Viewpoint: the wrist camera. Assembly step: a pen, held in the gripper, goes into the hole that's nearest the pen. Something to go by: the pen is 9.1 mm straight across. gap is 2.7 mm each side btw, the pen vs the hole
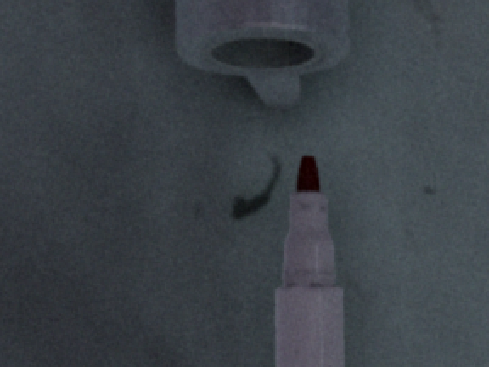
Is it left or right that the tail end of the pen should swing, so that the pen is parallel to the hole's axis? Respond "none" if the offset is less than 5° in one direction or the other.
none
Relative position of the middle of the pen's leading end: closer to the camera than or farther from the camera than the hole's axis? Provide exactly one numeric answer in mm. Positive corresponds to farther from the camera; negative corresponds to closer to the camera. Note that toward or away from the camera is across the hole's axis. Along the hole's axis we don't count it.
-2
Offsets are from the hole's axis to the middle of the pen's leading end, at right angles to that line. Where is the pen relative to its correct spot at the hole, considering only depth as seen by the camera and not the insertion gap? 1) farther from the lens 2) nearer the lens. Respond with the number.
2
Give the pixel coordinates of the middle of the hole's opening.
[263, 54]
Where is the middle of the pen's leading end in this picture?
[307, 156]
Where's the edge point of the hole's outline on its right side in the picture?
[315, 53]
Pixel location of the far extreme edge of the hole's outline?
[264, 68]
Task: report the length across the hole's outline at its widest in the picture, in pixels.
103
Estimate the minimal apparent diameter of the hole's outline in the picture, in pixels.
30
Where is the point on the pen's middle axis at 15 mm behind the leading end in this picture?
[309, 264]
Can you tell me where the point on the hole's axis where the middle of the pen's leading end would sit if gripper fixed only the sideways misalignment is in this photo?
[264, 159]
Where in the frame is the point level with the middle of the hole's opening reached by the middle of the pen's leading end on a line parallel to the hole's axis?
[306, 48]
